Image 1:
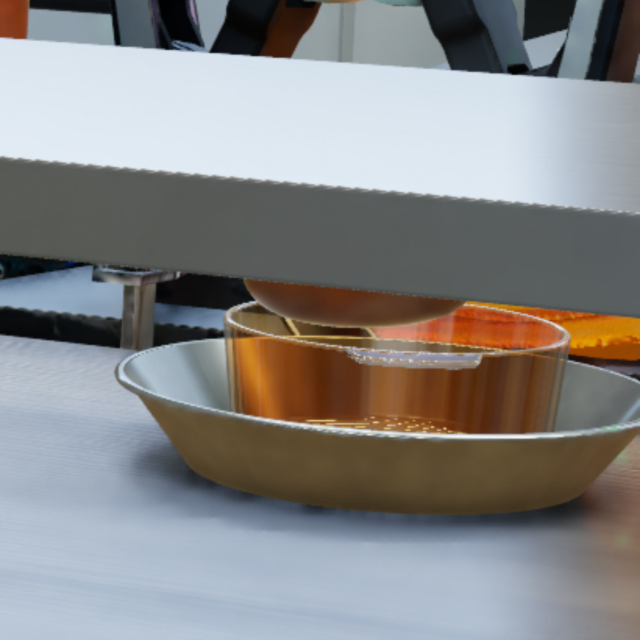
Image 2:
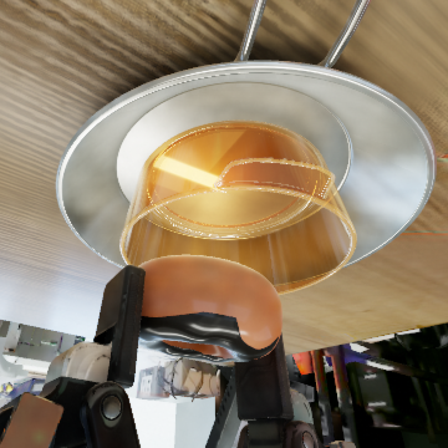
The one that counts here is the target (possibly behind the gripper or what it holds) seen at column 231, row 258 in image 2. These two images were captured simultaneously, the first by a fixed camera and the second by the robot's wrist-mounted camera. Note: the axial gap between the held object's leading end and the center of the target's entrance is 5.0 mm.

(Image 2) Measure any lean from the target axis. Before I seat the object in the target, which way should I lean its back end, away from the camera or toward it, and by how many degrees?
Toward the camera, by 6 degrees.

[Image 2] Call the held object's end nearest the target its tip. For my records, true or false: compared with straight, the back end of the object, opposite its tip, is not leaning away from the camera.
False

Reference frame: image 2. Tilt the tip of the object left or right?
Left

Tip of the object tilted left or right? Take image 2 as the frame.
Right

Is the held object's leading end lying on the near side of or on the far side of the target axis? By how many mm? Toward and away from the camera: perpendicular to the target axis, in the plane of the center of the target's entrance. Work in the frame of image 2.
Far side, 4 mm

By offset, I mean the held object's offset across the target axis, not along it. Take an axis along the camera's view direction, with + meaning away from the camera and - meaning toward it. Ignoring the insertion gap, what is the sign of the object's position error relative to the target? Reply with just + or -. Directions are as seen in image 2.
+
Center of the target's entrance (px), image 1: [395, 323]
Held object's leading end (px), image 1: [356, 306]
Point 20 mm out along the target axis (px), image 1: [399, 244]
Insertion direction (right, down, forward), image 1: [-0.03, 0.99, 0.12]
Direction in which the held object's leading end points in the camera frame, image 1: [0.02, 0.97, 0.23]
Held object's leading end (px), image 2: [199, 275]
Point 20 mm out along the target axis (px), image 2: [233, 309]
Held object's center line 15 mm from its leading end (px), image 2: [196, 313]
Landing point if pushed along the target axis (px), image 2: [200, 263]
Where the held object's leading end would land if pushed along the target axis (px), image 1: [355, 326]

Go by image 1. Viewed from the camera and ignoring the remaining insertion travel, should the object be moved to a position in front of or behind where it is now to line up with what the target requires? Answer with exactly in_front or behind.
behind

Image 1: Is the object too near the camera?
Yes
